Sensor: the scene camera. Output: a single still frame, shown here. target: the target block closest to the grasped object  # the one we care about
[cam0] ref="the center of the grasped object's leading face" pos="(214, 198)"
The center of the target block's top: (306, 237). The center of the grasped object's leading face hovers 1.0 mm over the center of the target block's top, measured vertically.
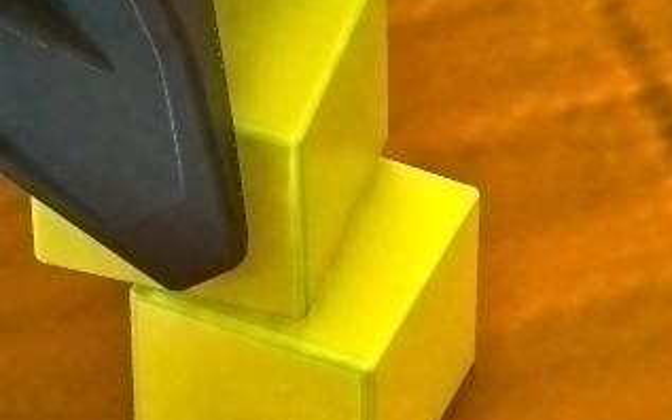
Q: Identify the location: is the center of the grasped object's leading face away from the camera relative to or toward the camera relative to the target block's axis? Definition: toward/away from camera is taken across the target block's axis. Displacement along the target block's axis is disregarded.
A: away
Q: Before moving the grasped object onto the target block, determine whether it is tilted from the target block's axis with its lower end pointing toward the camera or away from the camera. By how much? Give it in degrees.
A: away, 1°
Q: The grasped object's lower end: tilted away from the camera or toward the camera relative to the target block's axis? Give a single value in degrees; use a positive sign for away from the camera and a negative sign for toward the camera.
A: 1
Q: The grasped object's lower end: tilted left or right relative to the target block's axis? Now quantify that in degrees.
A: right, 1°
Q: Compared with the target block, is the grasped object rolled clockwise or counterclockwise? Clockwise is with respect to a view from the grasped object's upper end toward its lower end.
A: counterclockwise
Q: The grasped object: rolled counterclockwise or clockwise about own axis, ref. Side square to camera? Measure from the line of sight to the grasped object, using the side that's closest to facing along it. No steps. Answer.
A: clockwise
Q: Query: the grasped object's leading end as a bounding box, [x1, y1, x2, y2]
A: [32, 76, 390, 326]
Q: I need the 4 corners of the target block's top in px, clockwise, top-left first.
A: (243, 107), (484, 185), (372, 373), (123, 291)
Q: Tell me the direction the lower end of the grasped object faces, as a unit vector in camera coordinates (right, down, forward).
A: [-0.09, 0.67, 0.74]
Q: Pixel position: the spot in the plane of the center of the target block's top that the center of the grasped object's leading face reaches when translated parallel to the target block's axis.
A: (214, 205)
